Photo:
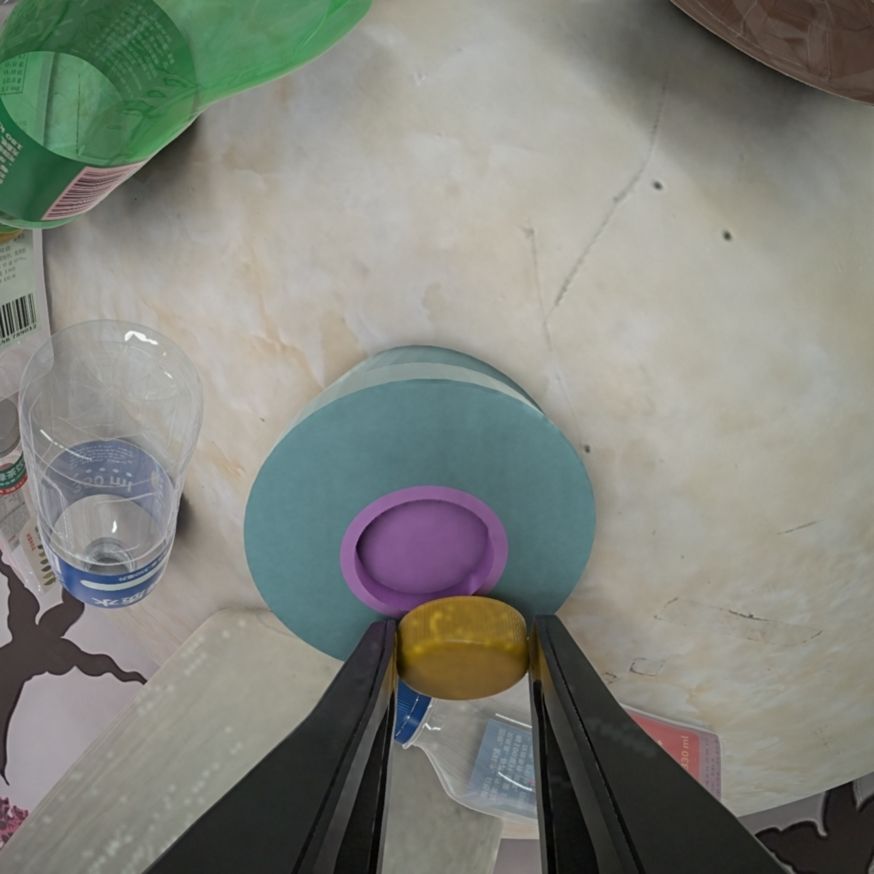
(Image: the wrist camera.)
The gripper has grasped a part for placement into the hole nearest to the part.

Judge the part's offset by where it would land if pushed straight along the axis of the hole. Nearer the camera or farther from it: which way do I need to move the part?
Nearer the camera.

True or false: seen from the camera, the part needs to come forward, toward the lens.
True

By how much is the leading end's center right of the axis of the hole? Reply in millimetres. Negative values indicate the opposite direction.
5

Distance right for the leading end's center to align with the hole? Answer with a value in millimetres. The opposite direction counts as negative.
-5

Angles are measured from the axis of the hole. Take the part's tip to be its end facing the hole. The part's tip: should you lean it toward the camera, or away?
away

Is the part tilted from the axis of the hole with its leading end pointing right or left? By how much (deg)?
8° right

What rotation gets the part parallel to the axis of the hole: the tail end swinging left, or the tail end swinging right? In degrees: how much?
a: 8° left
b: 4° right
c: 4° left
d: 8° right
d
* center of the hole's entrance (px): (425, 560)
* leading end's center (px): (461, 634)
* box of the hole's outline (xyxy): [354, 499, 494, 611]
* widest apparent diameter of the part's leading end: 129 px
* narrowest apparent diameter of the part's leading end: 70 px
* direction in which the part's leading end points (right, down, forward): [0.00, -0.51, 0.86]
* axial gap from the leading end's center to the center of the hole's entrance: 6 mm
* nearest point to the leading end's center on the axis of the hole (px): (427, 578)
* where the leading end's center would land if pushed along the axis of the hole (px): (457, 616)
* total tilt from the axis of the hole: 12°
